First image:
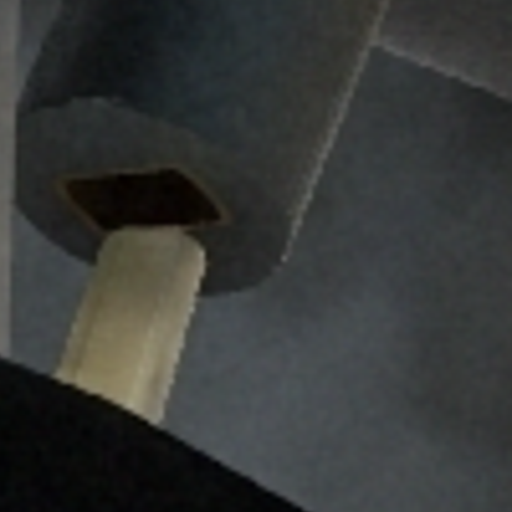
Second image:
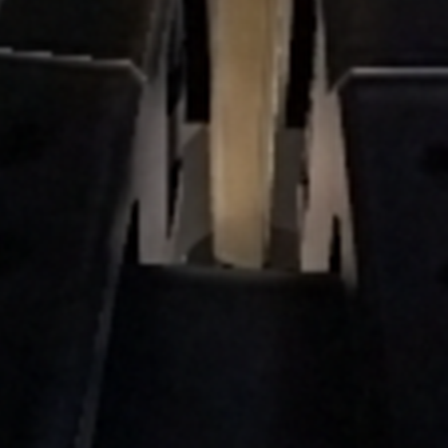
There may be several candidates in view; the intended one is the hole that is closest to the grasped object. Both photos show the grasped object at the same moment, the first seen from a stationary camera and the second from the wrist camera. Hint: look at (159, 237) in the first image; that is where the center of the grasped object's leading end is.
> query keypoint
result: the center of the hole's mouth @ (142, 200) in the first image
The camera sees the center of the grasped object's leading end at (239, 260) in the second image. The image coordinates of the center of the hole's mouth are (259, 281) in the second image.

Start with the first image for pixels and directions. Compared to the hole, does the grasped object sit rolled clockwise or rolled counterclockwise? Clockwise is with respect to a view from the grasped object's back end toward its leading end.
clockwise
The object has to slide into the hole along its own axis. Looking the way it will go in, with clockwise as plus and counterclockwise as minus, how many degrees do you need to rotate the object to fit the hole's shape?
-16°
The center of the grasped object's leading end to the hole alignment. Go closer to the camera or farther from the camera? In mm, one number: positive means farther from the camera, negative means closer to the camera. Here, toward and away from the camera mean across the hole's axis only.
+2.2
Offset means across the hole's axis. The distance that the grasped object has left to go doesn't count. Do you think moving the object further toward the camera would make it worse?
Yes
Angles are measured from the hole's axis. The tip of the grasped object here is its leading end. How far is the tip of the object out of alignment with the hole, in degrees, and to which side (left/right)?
3 degrees, left
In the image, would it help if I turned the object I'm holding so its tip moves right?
Yes
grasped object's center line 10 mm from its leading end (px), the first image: (120, 353)
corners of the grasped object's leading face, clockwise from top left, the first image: (107, 224), (203, 228), (212, 251), (116, 247)
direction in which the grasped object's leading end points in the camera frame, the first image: [0.25, -0.76, 0.61]
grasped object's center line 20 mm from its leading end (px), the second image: (243, 145)
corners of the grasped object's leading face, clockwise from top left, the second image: (216, 247), (268, 261), (262, 274), (210, 260)
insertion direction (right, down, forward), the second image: [-0.08, 0.82, 0.57]
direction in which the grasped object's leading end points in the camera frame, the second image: [0.00, 0.83, 0.56]
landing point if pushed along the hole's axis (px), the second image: (236, 279)
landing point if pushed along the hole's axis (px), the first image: (177, 196)
